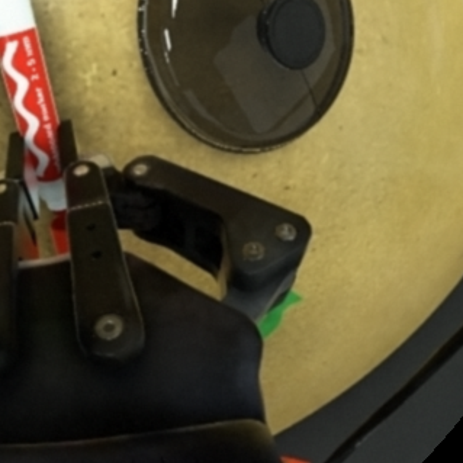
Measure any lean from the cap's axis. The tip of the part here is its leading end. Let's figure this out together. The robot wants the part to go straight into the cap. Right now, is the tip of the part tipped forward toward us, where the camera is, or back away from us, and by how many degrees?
Back away from us, 4.3 degrees.
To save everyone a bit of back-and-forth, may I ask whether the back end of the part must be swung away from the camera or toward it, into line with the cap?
Away
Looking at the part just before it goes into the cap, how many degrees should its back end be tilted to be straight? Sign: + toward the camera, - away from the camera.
-4.3°
